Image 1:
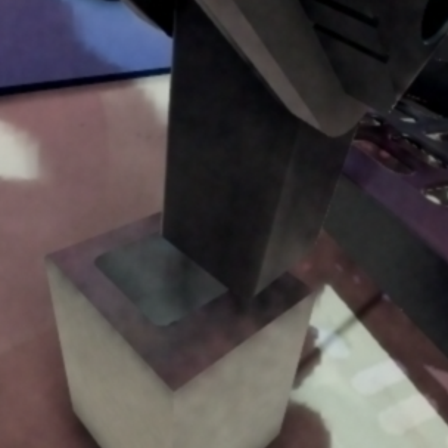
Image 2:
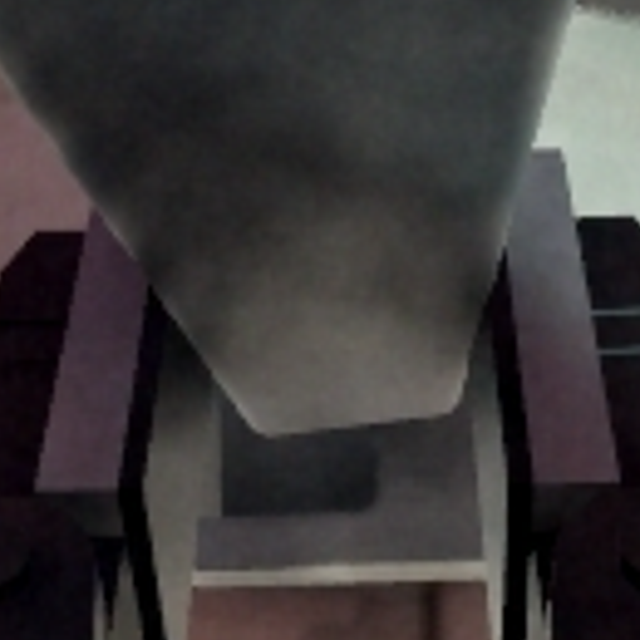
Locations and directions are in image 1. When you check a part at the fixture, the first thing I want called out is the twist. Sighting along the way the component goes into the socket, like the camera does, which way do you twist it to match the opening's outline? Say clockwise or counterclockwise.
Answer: clockwise
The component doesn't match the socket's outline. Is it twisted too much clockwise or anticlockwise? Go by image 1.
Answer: anticlockwise
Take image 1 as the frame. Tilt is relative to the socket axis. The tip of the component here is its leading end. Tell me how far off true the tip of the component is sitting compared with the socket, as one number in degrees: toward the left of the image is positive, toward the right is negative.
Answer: 3°
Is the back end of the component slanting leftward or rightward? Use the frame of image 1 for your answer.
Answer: It slants rightward.
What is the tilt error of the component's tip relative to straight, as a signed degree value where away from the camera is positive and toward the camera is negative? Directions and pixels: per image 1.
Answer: +4°
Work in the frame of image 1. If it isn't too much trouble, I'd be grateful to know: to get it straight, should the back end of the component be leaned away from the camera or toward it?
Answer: Away
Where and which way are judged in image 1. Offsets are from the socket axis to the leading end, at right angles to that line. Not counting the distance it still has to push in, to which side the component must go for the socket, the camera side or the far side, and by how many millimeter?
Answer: To the far side, 1.7 mm.
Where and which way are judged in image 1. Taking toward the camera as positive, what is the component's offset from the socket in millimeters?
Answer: 1.7 mm
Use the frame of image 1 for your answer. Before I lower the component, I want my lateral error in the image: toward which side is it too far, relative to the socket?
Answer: The right.
